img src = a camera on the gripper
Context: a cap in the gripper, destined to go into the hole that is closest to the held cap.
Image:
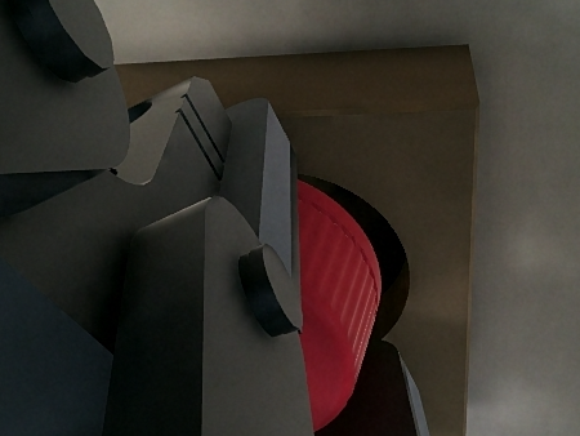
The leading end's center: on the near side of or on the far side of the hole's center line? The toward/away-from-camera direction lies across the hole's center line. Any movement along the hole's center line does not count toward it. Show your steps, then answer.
Leading end at [262, 270], hole at [283, 279]
Gap along the axis ≈ 4.5 mm
Pushed straight in, it lands at [267, 248]
Its miss has a component of 26.4 px to the near side
Scale that way ≈ 6.09 px/mm
Offset = 26.4 / 6.09 = 4.3 mm
Answer: near side
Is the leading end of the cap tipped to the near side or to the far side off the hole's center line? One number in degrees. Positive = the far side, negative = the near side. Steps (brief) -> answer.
Leading end at [262, 270]
10 mm back along its center line: [237, 324]
If it were straight, that would be at [249, 325]
The difference has a component of 2.2 px to the far side
At about 6.54 px/mm, that's 2.2 / 6.54 = 0.3 mm
Its back end leans asin(0.3 / 10) = 2° that way, so its leading end points to the near side
Answer: -2
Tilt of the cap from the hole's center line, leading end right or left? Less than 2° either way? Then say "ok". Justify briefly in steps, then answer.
Leading end at [262, 270]
10 mm back along its center line: [237, 324]
If it were straight, that would be at [249, 325]
The difference has a component of 12.1 px left
At about 8.9 px/mm, that's 12.1 / 8.9 = 1.4 mm
Its back end leans asin(1.4 / 10) = 8° that way, so its leading end points right
Answer: right
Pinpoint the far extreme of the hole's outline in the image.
[265, 365]
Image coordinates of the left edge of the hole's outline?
[162, 253]
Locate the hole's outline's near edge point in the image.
[306, 175]
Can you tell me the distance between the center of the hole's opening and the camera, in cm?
10.2 cm
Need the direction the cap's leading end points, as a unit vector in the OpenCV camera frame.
[0.26, -0.57, 0.78]
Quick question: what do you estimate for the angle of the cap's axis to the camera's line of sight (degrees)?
42
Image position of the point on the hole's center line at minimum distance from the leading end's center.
[279, 301]
